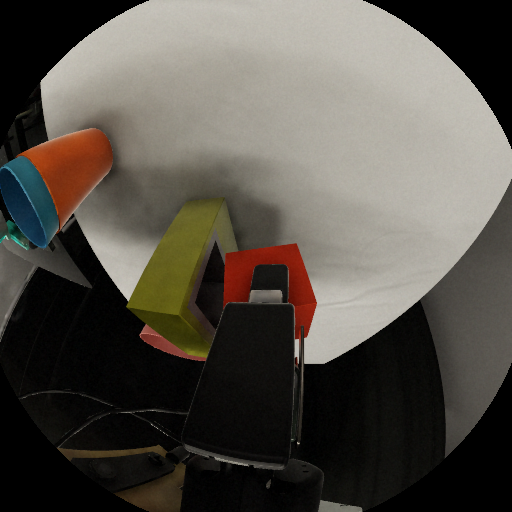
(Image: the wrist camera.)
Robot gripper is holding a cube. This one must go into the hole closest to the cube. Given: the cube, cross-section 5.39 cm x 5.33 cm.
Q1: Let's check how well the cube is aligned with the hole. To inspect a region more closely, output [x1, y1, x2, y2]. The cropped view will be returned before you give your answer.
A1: [160, 210, 360, 410]
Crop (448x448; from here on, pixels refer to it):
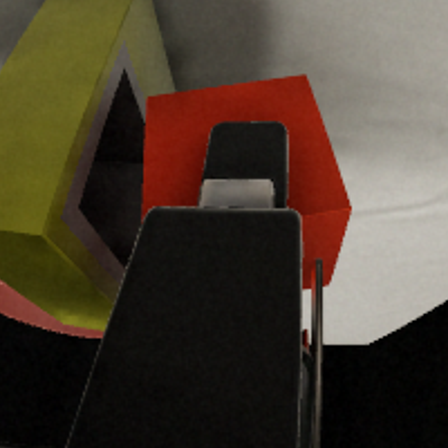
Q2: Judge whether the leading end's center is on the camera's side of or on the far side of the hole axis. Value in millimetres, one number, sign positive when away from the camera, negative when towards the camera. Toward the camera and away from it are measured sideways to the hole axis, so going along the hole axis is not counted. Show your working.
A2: Leading end at (162, 207), hole at (128, 180)
Gap along the axis ≈ 11.6 mm
Pushed straight in, it lands at (130, 205)
Its miss has a component of 2.4 px away from the camera
Scale that way ≈ 1.0 px/mm
Offset = 2.4 / 1.0 = 2.4 mm
Final answer: 2.4
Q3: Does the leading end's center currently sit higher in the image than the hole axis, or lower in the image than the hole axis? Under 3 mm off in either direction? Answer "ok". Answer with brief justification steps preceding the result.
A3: Leading end at (162, 207), hole at (128, 180)
Gap along the axis ≈ 11.6 mm
Pushed straight in, it lands at (130, 205)
Its miss has a component of 25.3 px down in the image
Scale that way ≈ 2.89 px/mm
Offset = 25.3 / 2.89 = 8.8 mm
Final answer: Lower
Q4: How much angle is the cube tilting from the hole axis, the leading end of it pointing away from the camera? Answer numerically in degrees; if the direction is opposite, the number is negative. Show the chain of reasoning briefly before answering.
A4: If it were straight, the cube would be seen about 74° from end-on
It's seen about 80° from end-on
Its back end leans 80 - 74 = 6° away from the camera, so its leading end points towards the camera
Final answer: -6
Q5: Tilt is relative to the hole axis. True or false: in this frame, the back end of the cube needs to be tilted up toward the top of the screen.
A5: False
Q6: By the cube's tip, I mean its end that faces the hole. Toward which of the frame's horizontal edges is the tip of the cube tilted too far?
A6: Toward the bottom edge
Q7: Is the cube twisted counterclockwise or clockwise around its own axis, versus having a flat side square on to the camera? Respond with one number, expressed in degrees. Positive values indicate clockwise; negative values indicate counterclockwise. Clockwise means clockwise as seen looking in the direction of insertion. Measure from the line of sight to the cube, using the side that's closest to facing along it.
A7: 33
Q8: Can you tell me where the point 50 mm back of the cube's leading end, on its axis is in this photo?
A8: (309, 186)
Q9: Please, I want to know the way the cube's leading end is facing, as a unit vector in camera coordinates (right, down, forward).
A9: [-0.99, 0.14, 0.02]
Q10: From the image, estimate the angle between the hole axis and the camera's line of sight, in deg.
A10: 70 degrees
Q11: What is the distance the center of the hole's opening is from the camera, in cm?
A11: 14.8 cm
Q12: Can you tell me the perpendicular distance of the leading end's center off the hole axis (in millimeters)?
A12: 9.1 mm
